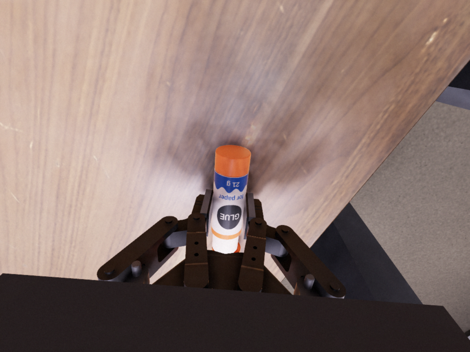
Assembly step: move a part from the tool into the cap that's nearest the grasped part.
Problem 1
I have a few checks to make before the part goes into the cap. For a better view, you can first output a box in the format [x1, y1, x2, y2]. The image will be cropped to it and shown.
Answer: [130, 160, 270, 300]
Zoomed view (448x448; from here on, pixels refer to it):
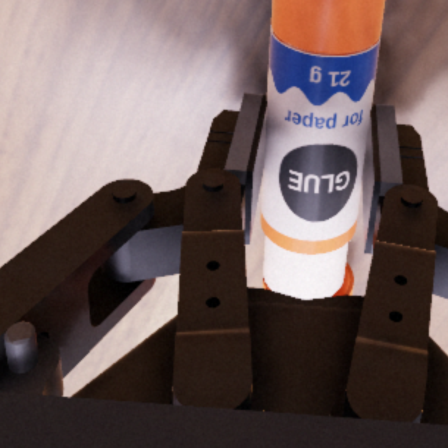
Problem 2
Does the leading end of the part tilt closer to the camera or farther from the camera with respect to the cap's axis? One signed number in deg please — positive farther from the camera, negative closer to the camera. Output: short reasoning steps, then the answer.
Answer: If it were straight, the part would be seen about 47° from end-on
It's seen about 46° from end-on
Its tail end leans 47 - 46 = 1° closer to the camera, so its leading end points farther from the camera
=> +1
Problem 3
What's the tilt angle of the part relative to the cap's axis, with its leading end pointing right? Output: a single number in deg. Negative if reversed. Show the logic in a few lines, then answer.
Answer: Leading end at (303, 272)
50 mm back along its center line: (316, 137)
If it were straight, that would be at (314, 135)
The difference has a component of 2.2 px right
At about 3.64 px/mm, that's 2.2 / 3.64 = 0.6 mm
Its tail end leans asin(0.6 / 50) = 1° that way, so its leading end points left
=> -1
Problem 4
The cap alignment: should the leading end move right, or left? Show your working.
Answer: Leading end at (303, 272), cap at (308, 276)
Gap along the axis ≈ 1.6 mm
Pushed straight in, it lands at (303, 276)
Its miss has a component of 5.1 px left
Scale that way ≈ 3.27 px/mm
Offset = 5.1 / 3.27 = 1.6 mm
=> Right
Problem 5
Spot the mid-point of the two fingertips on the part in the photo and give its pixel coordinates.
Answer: (315, 140)
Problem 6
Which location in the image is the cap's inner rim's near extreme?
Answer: (306, 307)
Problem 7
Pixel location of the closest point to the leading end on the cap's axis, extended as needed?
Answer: (308, 272)
